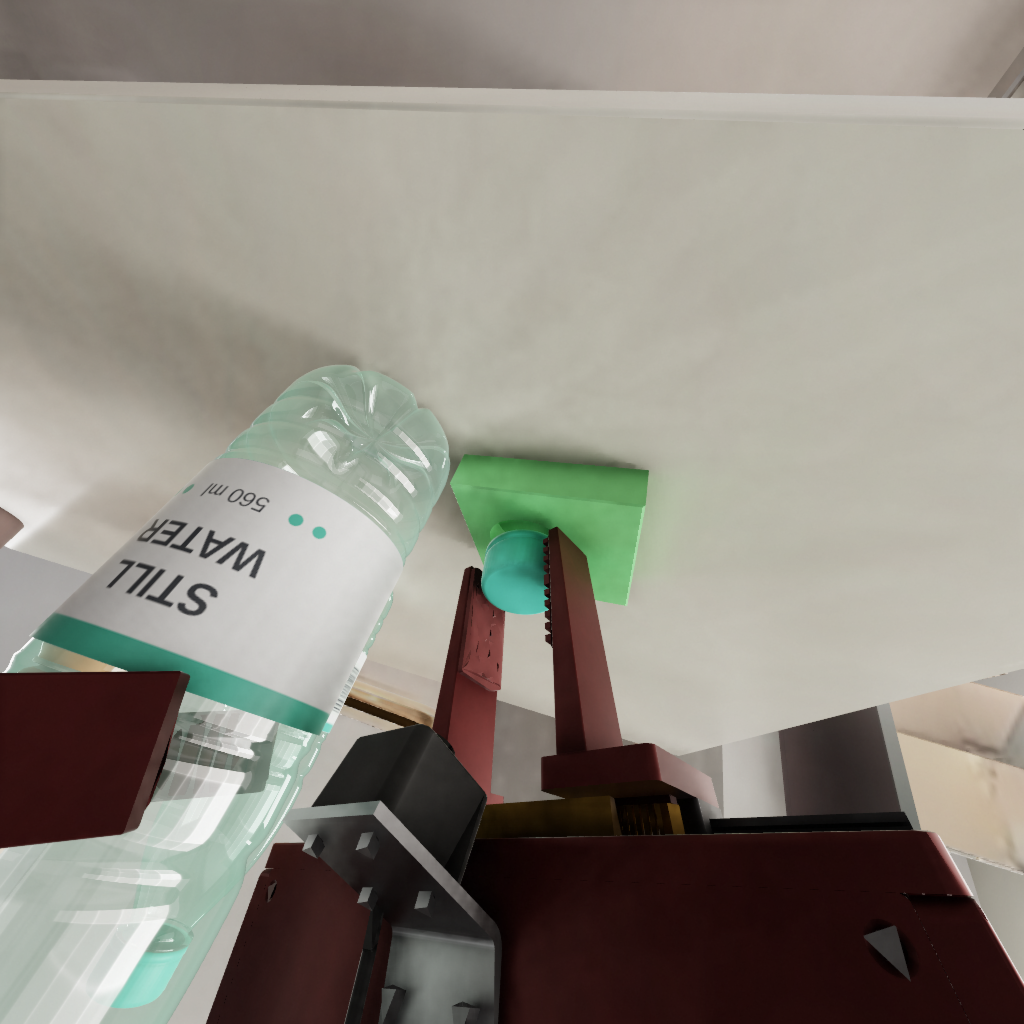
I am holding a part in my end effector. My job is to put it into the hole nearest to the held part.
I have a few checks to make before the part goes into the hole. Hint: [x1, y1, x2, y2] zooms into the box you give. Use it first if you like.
[460, 490, 610, 640]
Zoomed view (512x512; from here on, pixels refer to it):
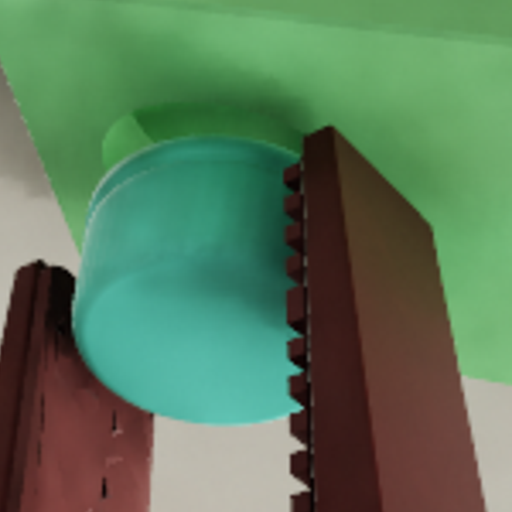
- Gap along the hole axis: 7 mm
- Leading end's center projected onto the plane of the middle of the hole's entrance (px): [235, 188]
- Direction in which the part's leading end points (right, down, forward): [0.10, -0.64, 0.76]

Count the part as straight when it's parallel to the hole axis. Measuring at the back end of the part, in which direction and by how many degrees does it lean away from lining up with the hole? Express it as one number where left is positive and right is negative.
-8°

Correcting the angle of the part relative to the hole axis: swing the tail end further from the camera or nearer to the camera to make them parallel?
Further

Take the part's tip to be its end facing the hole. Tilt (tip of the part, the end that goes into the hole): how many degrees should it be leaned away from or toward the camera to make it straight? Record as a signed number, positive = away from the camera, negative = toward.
-15°
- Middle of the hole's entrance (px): [233, 186]

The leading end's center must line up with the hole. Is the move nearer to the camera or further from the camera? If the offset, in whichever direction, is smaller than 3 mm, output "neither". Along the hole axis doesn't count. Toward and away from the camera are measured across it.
neither
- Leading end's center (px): [221, 234]
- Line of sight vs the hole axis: 59°
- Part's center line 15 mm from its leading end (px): [212, 331]
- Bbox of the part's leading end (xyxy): [88, 134, 358, 323]
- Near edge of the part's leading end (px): [245, 137]
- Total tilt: 17°
